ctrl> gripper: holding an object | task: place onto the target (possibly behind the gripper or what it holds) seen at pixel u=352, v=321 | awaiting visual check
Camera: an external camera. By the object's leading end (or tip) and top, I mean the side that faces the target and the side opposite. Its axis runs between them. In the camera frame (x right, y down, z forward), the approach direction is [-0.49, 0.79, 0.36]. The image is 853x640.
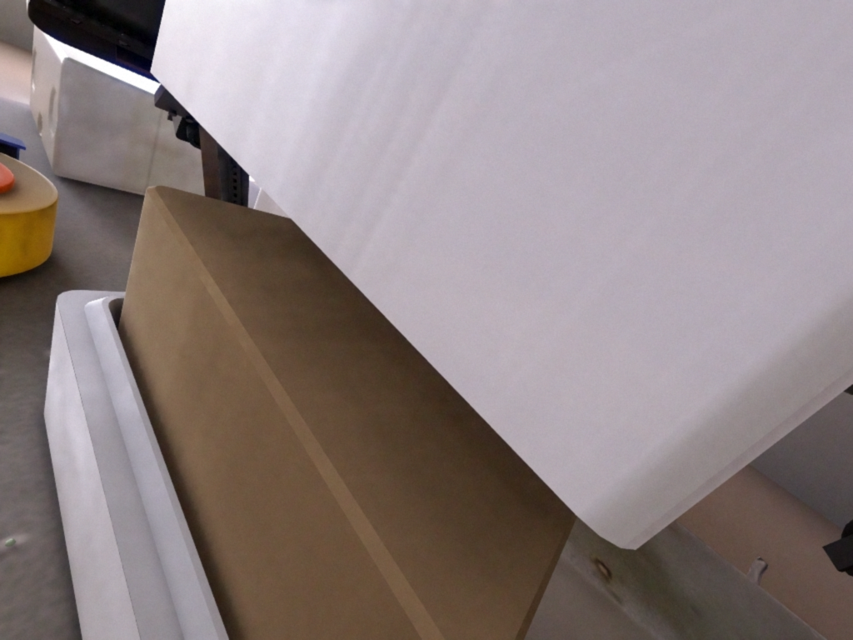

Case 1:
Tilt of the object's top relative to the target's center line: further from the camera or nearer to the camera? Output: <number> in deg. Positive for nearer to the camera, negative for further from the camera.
-1.0
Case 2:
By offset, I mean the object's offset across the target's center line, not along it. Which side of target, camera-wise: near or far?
Far.
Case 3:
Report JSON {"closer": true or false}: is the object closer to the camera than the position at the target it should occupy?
{"closer": false}
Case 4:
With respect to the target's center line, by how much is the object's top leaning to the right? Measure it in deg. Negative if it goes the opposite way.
1.2
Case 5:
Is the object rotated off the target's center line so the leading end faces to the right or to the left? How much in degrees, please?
Left, 1.2 degrees
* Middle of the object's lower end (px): [395, 229]
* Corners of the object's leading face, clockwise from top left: [145, 67], [355, 172], [653, 397], [638, 579]
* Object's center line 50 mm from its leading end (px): [460, 108]
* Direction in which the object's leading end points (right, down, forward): [-0.51, 0.79, 0.34]
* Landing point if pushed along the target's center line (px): [362, 292]
